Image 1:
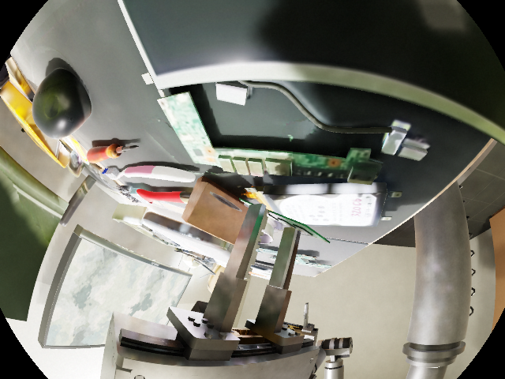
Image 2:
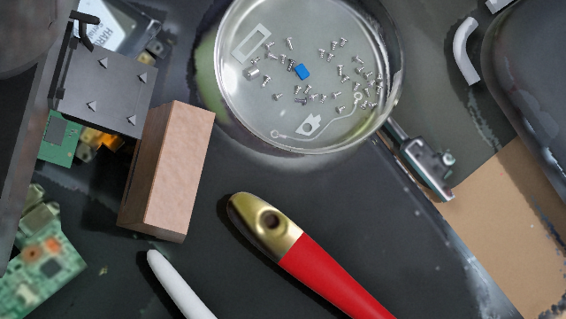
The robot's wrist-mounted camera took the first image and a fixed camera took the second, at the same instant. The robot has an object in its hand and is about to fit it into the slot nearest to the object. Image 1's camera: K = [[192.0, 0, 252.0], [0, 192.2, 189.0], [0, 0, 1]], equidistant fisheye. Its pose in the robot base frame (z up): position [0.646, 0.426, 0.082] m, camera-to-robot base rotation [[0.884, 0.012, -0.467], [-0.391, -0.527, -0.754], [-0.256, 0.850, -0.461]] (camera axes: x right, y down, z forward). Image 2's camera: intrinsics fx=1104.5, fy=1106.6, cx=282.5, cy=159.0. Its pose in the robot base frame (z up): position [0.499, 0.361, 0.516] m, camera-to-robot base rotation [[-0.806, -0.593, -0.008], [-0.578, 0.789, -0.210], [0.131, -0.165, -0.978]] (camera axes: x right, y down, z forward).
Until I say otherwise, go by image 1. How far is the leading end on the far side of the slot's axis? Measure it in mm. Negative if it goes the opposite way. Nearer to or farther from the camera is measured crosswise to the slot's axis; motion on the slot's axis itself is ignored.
10
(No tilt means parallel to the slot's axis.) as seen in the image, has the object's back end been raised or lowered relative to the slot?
it's been lowered.
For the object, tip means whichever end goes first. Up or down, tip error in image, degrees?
Up 4°
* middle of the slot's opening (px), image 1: (226,202)
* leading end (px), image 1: (252,207)
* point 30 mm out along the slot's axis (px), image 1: (243,208)
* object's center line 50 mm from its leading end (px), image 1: (296,225)
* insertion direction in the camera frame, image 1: [-0.54, -0.09, 0.83]
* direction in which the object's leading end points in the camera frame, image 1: [-0.53, -0.15, 0.84]
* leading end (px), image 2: (78,136)
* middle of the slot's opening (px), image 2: (132,172)
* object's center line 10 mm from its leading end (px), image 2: (57,129)
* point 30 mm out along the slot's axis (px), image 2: (69,153)
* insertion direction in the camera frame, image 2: [0.87, 0.28, 0.40]
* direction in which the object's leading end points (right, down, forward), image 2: [0.84, 0.30, 0.45]
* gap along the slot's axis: 27 mm
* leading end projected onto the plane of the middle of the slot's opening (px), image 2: (134,153)
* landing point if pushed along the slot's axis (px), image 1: (236,202)
